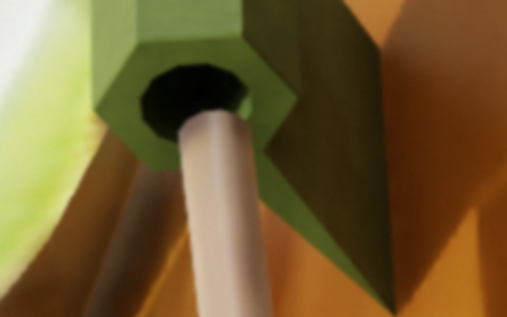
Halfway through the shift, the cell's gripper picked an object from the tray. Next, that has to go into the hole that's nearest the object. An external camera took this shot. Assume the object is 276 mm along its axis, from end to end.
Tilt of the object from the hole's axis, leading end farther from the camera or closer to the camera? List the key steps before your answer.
Leading end at (214, 132)
20 mm back along its center line: (227, 252)
If it were straight, that would be at (217, 246)
The difference has a component of 6.7 px farther from the camera
At about 5.84 px/mm, that's 6.7 / 5.84 = 1.1 mm
Its rear end leans asin(1.1 / 20) = 3° that way, so its leading end points closer to the camera
=> Closer
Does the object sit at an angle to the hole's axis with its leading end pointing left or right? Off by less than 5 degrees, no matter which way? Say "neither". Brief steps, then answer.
Leading end at (214, 132)
20 mm back along its center line: (227, 252)
If it were straight, that would be at (217, 246)
The difference has a component of 9.6 px right
At about 8.23 px/mm, that's 9.6 / 8.23 = 1.2 mm
Its rear end leans asin(1.2 / 20) = 3° that way, so its leading end points left
=> neither
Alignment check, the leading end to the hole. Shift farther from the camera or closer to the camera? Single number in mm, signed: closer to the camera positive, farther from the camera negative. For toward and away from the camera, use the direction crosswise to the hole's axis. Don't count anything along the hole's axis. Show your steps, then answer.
Leading end at (214, 132), hole at (195, 104)
Gap along the axis ≈ 4.3 mm
Pushed straight in, it lands at (213, 108)
Its miss has a component of 4.3 px farther from the camera
Scale that way ≈ 5.83 px/mm
Offset = 4.3 / 5.83 = 0.7 mm
=> 0.7
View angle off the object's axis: 47 degrees
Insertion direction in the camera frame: [-0.04, -0.66, 0.75]
